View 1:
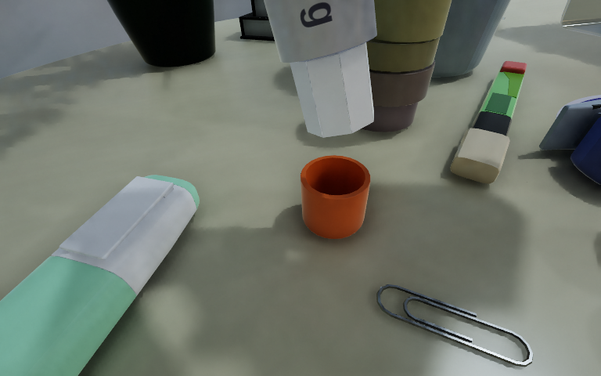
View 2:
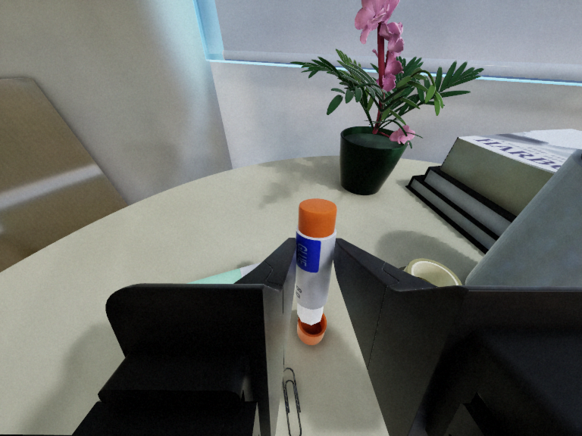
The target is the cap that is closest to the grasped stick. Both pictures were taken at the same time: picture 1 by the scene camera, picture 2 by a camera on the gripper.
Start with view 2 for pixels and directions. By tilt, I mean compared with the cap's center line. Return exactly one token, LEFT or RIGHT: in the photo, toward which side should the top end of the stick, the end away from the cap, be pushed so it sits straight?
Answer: RIGHT

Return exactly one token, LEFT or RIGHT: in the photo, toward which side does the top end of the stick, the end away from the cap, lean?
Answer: LEFT

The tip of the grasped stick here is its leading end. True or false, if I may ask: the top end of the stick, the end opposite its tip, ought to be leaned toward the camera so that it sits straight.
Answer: True

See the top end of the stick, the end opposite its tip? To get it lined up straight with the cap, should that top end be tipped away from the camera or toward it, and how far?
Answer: Toward the camera, 14 degrees.

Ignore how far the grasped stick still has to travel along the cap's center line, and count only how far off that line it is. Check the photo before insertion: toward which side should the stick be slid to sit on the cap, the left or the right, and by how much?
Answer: The right, 2.8 mm

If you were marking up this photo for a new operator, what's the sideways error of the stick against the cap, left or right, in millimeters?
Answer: Left, 2.8 mm

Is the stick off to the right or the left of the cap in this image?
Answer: The left

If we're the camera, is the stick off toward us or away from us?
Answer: toward us

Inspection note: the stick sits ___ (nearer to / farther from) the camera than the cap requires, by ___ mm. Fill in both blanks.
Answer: Nearer to, 3.7 mm

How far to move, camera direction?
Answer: 3.7 mm away from the camera.
